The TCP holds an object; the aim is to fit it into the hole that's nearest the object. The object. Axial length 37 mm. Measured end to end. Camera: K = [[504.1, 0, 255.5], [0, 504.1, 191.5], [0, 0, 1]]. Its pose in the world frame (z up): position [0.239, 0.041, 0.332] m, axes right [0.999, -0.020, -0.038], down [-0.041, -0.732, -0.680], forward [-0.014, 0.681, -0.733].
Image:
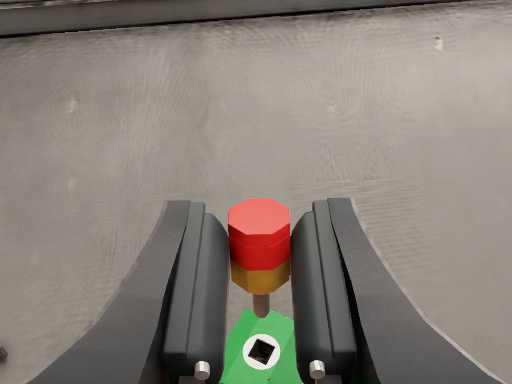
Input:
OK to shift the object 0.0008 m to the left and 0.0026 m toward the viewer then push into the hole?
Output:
No. That move goes the wrong way. Swing the object's top 14° toward the viewer, pivoting on its bottom. Move the object 0.0008 m to the left and 0.0026 m away from the viewer. Then guide it straight in.
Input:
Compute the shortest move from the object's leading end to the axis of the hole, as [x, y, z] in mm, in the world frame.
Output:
[-0.8, 2.6, 0.0]
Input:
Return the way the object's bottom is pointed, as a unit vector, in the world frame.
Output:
[-0.02, -0.23, -0.97]
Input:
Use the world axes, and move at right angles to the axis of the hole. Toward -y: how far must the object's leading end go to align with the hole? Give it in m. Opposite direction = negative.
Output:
-0.0026
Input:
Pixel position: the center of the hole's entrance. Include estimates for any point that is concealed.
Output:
(261, 351)
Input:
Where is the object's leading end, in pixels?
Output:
(261, 314)
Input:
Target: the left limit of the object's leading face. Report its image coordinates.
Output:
(253, 314)
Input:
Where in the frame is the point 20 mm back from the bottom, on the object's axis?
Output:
(260, 264)
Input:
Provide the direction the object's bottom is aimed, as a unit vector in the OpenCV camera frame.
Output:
[0.03, 0.83, 0.55]
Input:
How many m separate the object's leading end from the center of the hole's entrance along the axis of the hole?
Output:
0.0301 m
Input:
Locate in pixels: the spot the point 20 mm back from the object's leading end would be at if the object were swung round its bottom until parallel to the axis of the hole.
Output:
(259, 277)
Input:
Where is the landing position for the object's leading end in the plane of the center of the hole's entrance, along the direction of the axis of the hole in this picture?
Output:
(264, 358)
